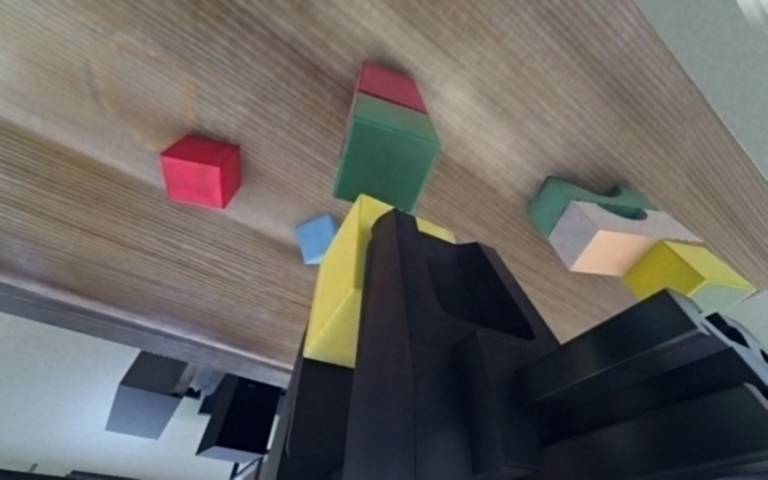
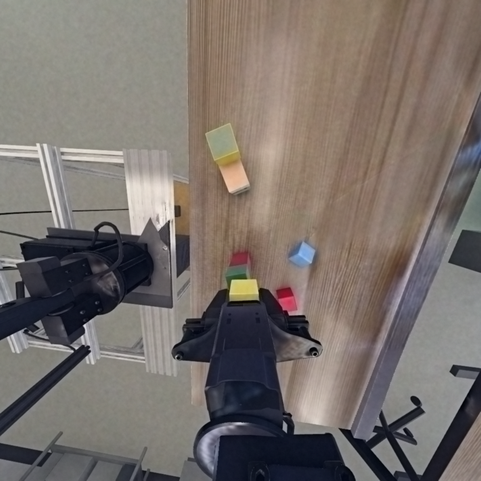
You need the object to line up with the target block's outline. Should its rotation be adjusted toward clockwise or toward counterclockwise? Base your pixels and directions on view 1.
It should be adjusted toward counterclockwise.
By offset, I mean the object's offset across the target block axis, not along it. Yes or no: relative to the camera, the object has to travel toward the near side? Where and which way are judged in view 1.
Yes
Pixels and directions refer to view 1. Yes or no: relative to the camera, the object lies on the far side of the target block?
Yes
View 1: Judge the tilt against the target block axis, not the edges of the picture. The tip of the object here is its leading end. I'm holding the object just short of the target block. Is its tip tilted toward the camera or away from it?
Toward the camera.
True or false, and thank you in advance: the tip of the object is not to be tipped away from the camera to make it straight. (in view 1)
False
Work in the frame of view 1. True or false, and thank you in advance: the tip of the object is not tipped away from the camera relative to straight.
True
